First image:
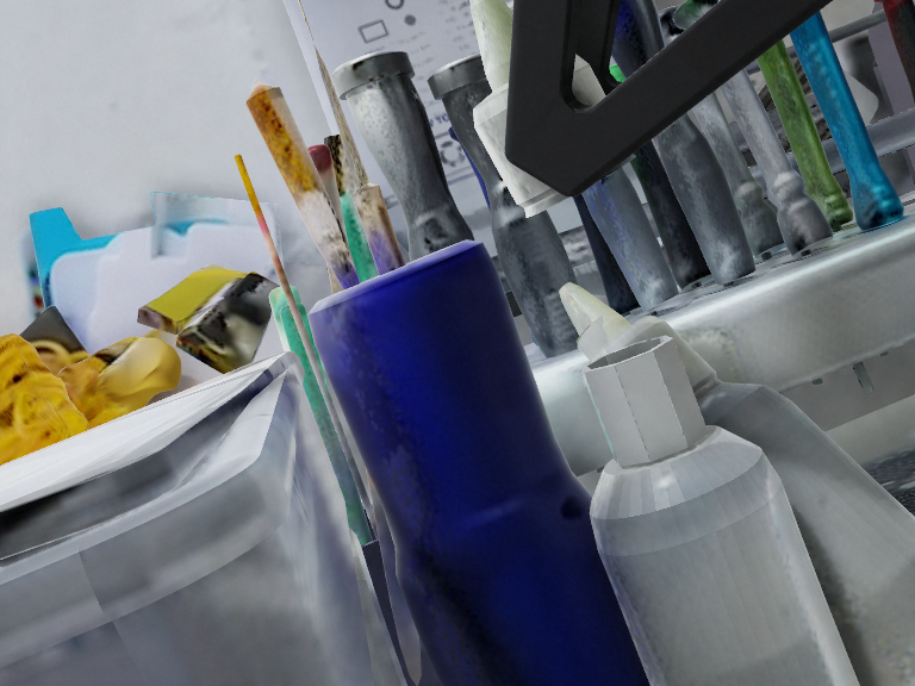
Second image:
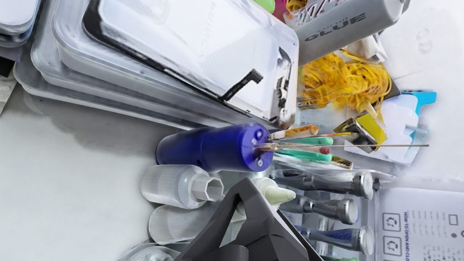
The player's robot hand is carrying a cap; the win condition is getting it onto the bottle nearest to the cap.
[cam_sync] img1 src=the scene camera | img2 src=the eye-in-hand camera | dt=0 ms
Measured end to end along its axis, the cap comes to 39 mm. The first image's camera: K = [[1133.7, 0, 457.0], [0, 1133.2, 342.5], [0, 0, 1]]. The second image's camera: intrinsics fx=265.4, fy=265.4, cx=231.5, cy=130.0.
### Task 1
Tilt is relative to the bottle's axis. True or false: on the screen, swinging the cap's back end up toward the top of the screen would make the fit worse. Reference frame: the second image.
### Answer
True
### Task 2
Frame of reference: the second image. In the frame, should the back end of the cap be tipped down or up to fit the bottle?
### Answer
down
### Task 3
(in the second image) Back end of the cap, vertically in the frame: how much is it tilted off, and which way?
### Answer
8.7°, up
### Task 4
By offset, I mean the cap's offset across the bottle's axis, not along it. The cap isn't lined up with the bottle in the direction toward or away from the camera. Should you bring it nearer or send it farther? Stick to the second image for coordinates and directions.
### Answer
Nearer
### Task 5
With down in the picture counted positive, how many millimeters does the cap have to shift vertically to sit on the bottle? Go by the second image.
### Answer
-4 mm
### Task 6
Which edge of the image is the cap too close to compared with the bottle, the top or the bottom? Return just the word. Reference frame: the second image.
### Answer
bottom
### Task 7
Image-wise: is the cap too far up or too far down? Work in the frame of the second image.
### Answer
Too far down
